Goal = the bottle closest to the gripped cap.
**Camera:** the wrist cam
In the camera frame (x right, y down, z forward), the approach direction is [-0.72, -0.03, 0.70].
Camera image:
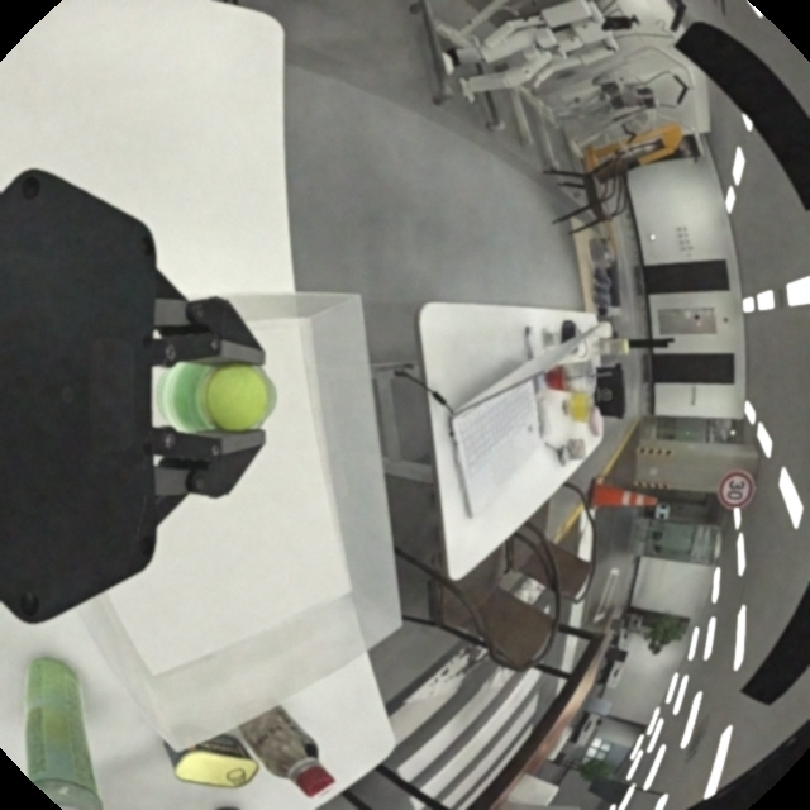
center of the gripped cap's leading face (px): (229, 397)
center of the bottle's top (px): (254, 397)
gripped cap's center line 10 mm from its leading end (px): (236, 397)
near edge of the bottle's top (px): (229, 396)
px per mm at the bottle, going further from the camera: 1.9
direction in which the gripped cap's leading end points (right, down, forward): [-0.71, -0.01, 0.70]
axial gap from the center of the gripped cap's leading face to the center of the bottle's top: 4.6 mm
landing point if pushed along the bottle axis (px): (226, 397)
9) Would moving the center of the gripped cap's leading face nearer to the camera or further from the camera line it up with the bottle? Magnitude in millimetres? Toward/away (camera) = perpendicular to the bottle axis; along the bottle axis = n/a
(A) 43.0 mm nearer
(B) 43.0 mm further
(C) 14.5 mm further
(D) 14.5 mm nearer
C
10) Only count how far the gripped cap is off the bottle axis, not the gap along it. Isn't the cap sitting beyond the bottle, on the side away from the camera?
No
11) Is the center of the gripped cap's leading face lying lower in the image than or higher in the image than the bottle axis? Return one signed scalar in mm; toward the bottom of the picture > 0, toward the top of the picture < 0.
0.5
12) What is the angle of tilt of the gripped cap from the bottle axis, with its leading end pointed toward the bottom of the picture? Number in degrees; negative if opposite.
1
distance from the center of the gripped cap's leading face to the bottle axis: 14.5 mm
